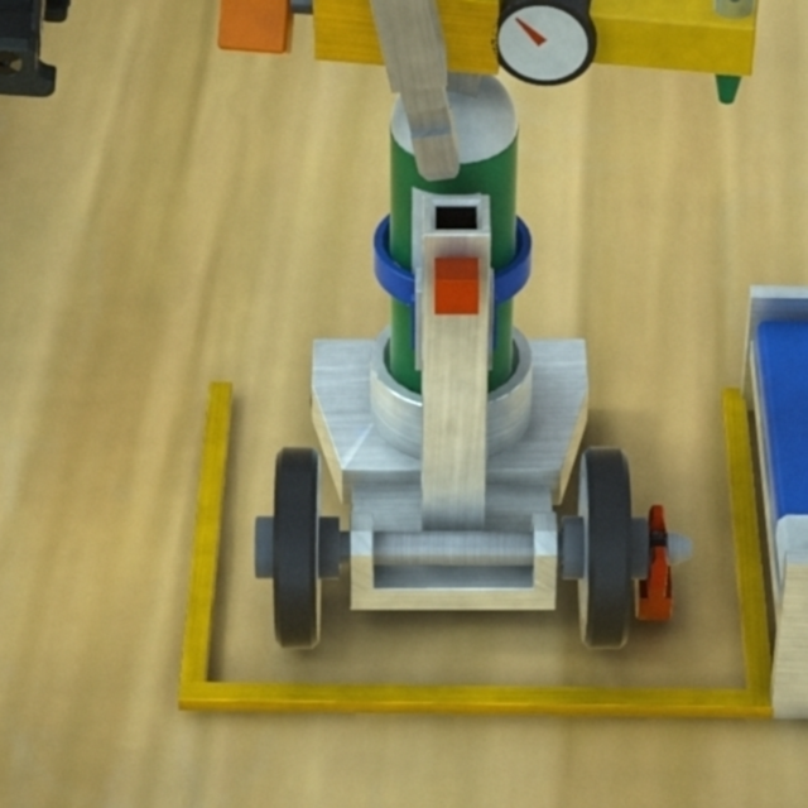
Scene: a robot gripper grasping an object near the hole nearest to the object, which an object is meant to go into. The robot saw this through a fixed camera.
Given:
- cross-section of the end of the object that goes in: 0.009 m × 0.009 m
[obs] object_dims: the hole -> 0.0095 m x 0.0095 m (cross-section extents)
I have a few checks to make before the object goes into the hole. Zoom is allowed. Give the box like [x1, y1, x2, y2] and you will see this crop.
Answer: [340, 50, 580, 290]
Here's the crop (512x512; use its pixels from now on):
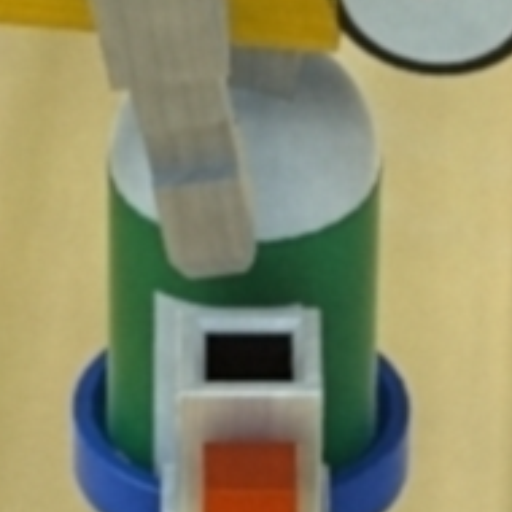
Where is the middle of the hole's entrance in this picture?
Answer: (249, 349)
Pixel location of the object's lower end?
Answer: (217, 255)
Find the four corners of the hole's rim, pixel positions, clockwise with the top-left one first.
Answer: (199, 320), (297, 320), (299, 379), (200, 379)
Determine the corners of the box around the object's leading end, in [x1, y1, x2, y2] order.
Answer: [182, 226, 253, 284]
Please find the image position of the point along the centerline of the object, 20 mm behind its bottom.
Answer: (186, 117)
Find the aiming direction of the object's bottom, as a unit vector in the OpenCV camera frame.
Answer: [0.17, 0.64, 0.75]
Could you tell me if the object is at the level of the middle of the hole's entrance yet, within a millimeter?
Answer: no
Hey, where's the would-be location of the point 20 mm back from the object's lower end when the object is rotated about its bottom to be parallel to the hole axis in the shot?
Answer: (219, 96)
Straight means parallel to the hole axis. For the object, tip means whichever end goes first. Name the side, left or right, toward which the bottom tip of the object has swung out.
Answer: right
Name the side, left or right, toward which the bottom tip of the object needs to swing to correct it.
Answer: left
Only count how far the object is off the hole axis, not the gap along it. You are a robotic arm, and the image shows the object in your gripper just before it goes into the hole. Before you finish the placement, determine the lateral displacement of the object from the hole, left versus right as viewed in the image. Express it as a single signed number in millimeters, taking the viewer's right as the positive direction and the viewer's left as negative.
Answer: -3.4 mm
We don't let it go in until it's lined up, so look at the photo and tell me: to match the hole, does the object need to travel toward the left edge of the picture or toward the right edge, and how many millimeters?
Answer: Toward the right edge, 3.4 mm
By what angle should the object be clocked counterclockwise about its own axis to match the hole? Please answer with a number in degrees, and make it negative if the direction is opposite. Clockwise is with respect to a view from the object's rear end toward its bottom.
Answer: 0
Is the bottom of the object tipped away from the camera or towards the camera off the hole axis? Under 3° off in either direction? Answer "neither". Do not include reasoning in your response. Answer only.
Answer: away
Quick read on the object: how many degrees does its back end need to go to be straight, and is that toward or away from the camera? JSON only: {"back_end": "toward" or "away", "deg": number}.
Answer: {"back_end": "away", "deg": 9}
